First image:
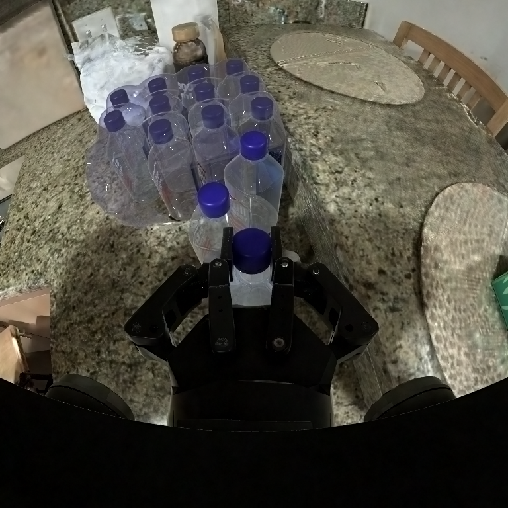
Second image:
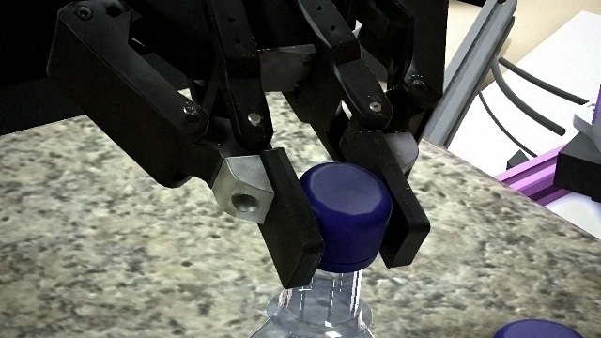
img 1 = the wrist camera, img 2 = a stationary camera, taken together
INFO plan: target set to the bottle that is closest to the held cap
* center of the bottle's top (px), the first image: (254, 261)
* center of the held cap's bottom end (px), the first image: (252, 258)
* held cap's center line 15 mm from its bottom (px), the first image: (251, 245)
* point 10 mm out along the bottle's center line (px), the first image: (254, 255)
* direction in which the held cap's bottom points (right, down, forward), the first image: [0.01, 0.64, 0.77]
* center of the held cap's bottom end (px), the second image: (331, 239)
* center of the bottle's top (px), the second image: (325, 259)
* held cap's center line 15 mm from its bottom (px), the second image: (342, 203)
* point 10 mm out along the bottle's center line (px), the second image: (328, 230)
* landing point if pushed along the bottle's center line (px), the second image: (329, 257)
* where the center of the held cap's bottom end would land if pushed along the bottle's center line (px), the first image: (252, 261)

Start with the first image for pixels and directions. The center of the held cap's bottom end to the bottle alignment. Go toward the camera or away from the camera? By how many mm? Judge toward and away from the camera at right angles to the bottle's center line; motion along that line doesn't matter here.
1 mm away

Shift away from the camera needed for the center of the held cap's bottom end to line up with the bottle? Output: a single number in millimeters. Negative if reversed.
1

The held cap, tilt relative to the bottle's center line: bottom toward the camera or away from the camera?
toward

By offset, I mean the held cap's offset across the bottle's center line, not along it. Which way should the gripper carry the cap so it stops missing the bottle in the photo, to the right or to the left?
It should carry it to the right.

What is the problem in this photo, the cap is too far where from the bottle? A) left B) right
A
